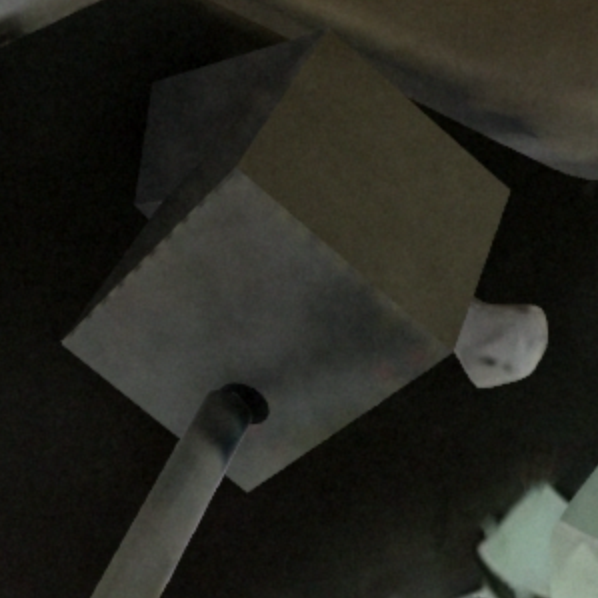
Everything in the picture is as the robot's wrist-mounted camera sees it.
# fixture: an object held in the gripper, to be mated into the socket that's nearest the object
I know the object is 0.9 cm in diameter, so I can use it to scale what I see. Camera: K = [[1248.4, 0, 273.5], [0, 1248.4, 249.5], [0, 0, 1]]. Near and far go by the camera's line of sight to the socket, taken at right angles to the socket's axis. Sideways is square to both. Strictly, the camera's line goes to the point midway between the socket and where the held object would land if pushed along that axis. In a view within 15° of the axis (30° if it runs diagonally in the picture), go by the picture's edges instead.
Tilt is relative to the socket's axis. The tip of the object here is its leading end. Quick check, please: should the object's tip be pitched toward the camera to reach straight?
No

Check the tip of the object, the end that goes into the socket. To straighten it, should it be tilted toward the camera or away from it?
Away from it

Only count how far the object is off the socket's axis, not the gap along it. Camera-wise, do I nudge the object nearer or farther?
farther

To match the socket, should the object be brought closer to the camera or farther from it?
Farther

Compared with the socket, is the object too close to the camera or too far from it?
Too close

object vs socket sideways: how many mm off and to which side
2 mm, left

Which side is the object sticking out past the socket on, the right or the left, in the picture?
left

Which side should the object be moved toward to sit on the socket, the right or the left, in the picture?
right
